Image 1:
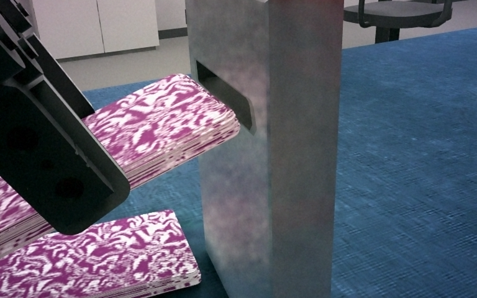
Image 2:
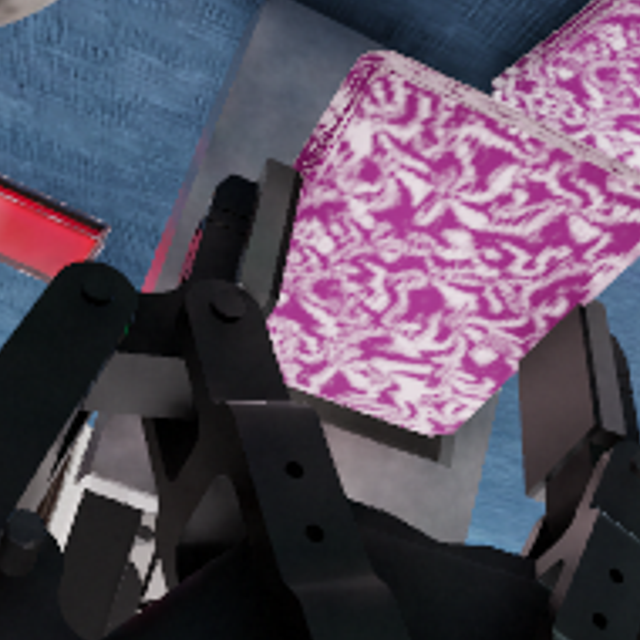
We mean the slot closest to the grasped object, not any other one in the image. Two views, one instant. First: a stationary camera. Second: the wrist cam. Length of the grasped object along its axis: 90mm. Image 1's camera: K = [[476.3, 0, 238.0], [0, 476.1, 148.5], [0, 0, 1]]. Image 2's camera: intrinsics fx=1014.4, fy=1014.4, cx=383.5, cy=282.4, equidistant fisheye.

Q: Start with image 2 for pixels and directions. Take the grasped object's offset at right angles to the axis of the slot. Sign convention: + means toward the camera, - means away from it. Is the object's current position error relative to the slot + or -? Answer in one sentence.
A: The error is +.
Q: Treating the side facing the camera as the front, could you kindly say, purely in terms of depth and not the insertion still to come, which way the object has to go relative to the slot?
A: Toward the back
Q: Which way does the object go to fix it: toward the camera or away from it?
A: Away from the camera, 1.4 mm.
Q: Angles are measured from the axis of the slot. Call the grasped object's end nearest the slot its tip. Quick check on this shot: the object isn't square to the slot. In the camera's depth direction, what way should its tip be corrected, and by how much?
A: Away from the camera, 9.6°
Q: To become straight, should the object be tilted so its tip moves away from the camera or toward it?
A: It should be tilted so its tip moves away from the camera.
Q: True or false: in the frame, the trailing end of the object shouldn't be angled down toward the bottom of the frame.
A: False
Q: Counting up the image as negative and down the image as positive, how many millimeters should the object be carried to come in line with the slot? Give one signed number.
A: +2.9 mm
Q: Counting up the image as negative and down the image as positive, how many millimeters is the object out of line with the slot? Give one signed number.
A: -2.9 mm
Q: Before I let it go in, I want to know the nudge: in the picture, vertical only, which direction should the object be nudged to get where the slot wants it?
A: Down
